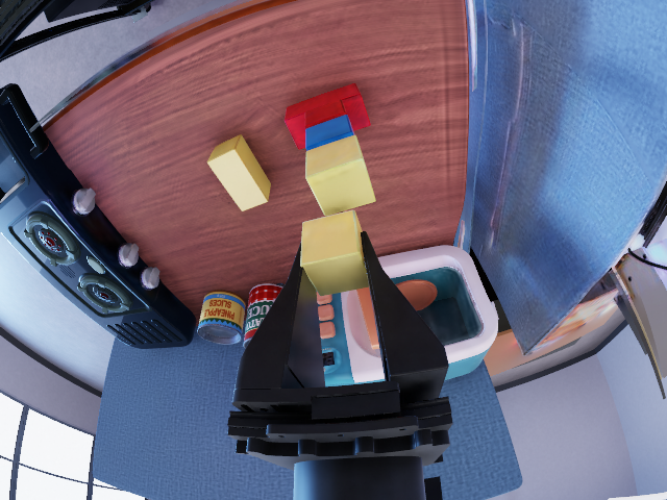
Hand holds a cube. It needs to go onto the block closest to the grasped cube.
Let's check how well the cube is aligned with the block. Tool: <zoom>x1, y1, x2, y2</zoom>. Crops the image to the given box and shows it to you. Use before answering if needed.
<zoom>190, 140, 400, 350</zoom>
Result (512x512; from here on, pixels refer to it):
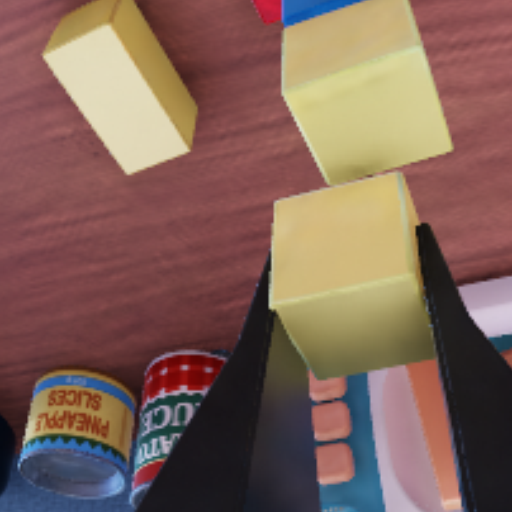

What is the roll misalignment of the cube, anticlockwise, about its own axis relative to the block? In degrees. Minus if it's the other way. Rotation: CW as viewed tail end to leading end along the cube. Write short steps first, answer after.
Across its leading end, its midline runs from (295, 242) to (417, 215)
Matched to the block, that would run from (296, 244) to (417, 213)
So it's rolled about 2° clockwise
So: -2

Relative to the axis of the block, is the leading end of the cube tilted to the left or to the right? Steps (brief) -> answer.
Leading end at (355, 229)
20 mm back along its center line: (359, 298)
If it were straight, that would be at (362, 295)
The difference has a component of 3.6 px to the left
At about 4.79 px/mm, that's 3.6 / 4.79 = 0.8 mm
Its tail end leans asin(0.8 / 20) = 2° that way, so its leading end points to the right
So: right

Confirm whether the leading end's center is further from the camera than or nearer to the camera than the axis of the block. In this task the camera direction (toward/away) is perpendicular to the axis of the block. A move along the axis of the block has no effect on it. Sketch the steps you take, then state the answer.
Leading end at (355, 229), block at (372, 122)
Gap along the axis ≈ 8.5 mm
Pushed straight on, it lands at (353, 204)
Its miss has a component of 79.0 px further from the camera
Scale that way ≈ 3.44 px/mm
Offset = 79.0 / 3.44 = 23.0 mm
So: further

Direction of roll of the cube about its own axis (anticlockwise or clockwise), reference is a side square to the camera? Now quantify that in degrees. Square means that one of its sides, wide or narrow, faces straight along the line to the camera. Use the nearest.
14° anticlockwise

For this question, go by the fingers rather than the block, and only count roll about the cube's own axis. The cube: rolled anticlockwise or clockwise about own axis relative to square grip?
anticlockwise

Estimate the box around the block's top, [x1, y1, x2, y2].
[279, 45, 456, 190]

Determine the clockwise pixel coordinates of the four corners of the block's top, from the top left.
(279, 91), (422, 45), (456, 151), (327, 190)

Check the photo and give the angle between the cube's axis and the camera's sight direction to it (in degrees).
46

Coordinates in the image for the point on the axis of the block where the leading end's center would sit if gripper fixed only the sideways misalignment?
(375, 146)
